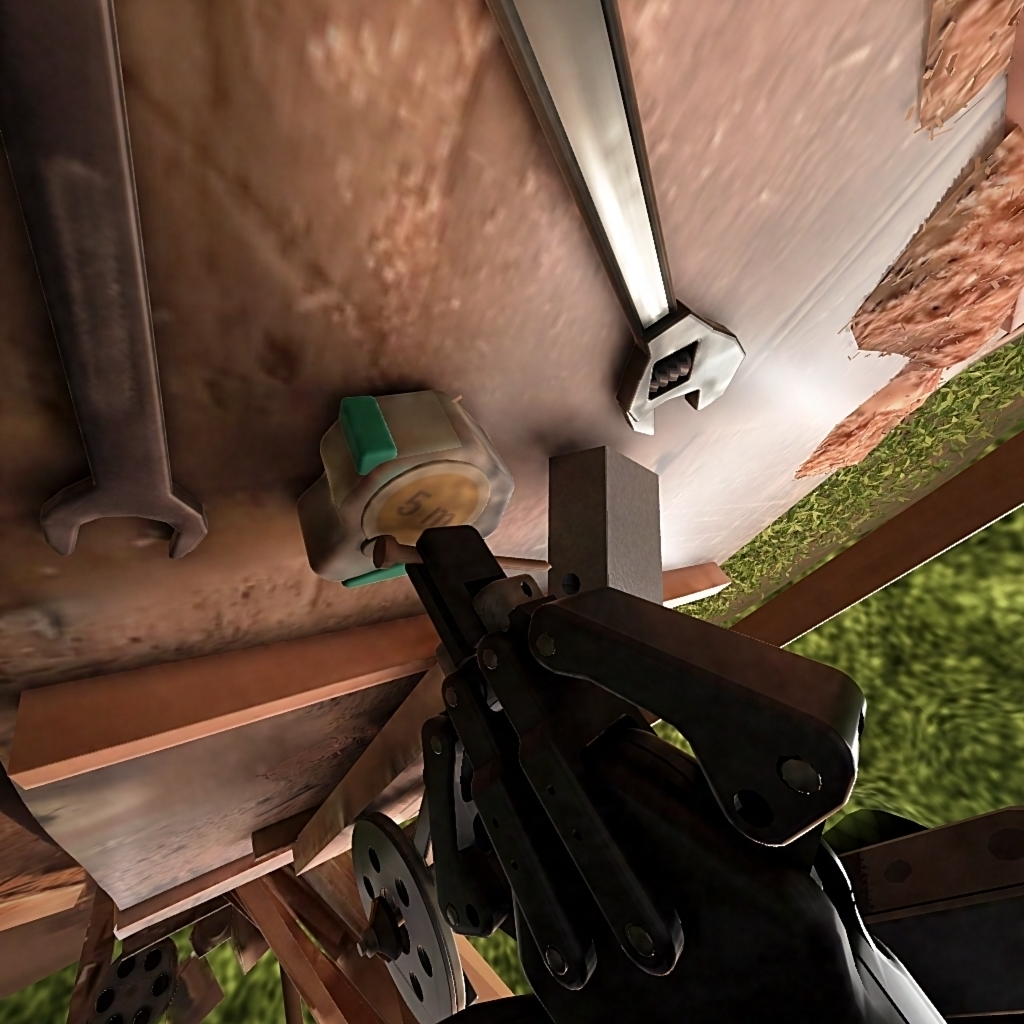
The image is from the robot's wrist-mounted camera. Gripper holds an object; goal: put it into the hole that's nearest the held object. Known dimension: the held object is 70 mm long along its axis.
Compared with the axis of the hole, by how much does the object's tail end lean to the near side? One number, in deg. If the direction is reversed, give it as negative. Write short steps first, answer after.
If it were straight, the object would be seen about 35° from end-on
It's seen about 46° from end-on
Its tail end leans 46 - 35 = 11° to the far side, so its leading end points to the near side
Answer: -11

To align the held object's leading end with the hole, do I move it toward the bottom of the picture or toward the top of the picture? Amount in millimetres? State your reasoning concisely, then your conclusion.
Leading end at [551, 566], hole at [570, 584]
Gap along the axis ≈ 19.1 mm
Pushed straight in, it lands at [577, 569]
Its miss has a component of 15.2 px toward the top of the picture
Scale that way ≈ 2.36 px/mm
Offset = 15.2 / 2.36 = 6.4 mm
Answer: 6.4 mm down

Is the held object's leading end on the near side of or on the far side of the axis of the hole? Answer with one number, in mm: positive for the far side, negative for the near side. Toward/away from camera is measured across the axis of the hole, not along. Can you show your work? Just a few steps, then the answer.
Leading end at [551, 566], hole at [570, 584]
Gap along the axis ≈ 19.1 mm
Pushed straight in, it lands at [577, 569]
Its miss has a component of 5.7 px to the near side
Scale that way ≈ 2.01 px/mm
Offset = 5.7 / 2.01 = 2.8 mm
Answer: -2.8

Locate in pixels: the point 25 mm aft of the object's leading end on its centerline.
[501, 562]

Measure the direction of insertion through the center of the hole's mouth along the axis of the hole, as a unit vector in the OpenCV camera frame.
[0.64, 0.15, 0.75]

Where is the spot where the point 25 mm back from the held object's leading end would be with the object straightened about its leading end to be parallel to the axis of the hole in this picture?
[511, 562]
